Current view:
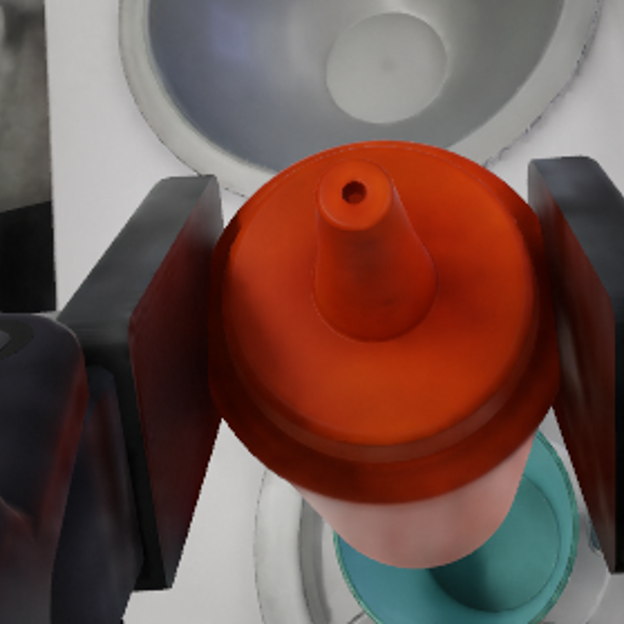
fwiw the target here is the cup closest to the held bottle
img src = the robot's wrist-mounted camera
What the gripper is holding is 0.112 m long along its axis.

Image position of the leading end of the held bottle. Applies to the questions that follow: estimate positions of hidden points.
[414, 457]

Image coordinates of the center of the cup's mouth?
[452, 519]

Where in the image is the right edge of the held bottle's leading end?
[519, 457]

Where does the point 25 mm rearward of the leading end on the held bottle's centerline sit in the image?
[408, 429]

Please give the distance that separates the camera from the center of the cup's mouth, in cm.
21.8 cm

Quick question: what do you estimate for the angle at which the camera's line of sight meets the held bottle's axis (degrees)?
9

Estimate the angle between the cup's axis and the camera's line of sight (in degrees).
9

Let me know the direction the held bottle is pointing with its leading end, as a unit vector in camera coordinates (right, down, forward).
[0.09, 0.41, 0.91]

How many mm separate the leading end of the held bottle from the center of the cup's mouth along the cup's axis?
Unclear when looking along the axis: roughly 28 to 51 mm. A side view would settle it.

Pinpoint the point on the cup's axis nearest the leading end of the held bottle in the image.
[420, 502]

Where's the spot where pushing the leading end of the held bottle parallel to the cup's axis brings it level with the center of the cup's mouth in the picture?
[446, 481]

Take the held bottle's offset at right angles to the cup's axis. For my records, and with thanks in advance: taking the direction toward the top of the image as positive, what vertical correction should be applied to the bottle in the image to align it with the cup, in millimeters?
-7.2 mm

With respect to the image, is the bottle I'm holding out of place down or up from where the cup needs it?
up

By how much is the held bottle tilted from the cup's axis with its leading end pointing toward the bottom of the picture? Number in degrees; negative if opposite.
2

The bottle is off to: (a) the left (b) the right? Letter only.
a

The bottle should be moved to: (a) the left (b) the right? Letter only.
b

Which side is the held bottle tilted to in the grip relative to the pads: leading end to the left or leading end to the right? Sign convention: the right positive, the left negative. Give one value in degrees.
1

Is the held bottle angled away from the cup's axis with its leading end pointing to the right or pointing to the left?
Left

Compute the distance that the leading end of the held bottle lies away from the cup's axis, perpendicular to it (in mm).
7.3

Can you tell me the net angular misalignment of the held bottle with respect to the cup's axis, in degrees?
8
